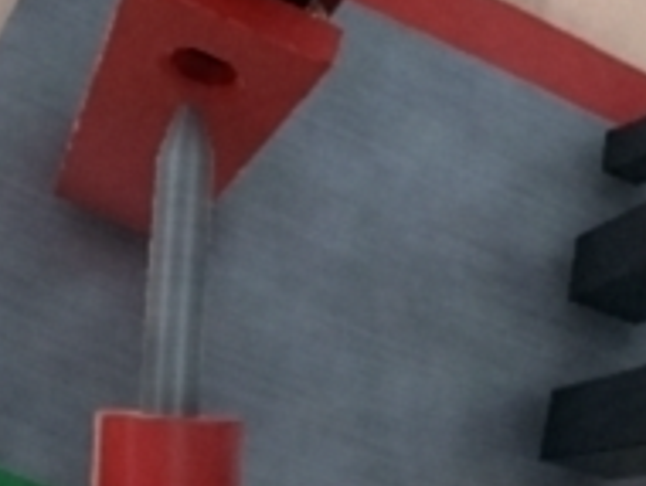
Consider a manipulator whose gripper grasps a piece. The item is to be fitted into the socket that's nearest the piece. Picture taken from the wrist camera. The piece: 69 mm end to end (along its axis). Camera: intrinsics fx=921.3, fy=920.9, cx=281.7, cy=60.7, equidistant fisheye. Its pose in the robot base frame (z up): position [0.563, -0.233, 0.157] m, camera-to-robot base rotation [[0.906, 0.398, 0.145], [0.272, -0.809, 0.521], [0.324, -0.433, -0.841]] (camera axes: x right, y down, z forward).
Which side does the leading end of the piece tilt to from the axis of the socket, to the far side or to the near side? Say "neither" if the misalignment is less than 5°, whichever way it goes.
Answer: near side

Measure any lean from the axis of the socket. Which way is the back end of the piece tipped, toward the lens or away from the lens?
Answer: Away from the lens

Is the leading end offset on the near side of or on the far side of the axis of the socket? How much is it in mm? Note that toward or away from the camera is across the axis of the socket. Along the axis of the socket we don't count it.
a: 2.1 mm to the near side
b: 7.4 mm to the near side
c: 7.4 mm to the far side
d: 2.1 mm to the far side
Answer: d

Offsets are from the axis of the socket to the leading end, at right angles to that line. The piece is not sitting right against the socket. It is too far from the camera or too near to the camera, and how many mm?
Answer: Too far from the camera, by 2.1 mm.

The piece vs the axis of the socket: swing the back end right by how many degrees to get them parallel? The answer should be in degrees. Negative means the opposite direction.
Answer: -16

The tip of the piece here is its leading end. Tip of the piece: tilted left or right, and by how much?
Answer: Left by 16°

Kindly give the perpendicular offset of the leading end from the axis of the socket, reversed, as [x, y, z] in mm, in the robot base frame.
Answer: [-0.3, 0.0, 2.1]

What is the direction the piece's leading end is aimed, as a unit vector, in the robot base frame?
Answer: [-0.28, 0.95, 0.13]

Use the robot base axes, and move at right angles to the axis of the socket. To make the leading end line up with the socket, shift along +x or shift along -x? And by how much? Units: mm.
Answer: 0.3 mm -x
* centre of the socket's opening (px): (200, 74)
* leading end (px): (189, 105)
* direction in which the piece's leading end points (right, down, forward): [0.04, -0.94, 0.35]
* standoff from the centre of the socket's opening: 2.9 mm
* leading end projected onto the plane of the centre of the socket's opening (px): (198, 83)
